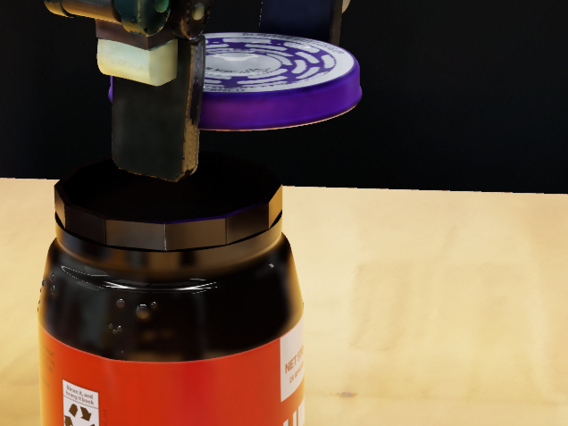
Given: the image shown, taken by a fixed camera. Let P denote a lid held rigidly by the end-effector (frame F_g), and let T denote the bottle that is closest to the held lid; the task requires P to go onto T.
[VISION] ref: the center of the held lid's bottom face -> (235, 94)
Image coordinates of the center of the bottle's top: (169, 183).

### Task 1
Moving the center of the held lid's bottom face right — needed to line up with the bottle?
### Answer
no
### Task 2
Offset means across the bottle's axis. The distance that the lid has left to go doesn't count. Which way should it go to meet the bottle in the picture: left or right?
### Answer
Left
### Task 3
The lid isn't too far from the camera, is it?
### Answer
Yes, it is.
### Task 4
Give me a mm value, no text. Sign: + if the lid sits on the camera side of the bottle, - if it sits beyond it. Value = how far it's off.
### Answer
-8.9
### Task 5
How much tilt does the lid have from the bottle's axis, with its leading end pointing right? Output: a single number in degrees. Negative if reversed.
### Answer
0
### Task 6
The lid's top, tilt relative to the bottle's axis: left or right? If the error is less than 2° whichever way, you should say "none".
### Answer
none
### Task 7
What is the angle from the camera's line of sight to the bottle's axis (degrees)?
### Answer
71
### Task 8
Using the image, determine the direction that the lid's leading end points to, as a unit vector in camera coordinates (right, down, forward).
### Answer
[0.00, 0.95, 0.30]
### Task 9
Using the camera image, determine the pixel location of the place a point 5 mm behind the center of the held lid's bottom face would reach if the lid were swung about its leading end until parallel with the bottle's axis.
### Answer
(235, 76)
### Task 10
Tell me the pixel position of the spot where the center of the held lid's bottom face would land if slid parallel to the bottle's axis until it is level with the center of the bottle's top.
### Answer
(235, 172)
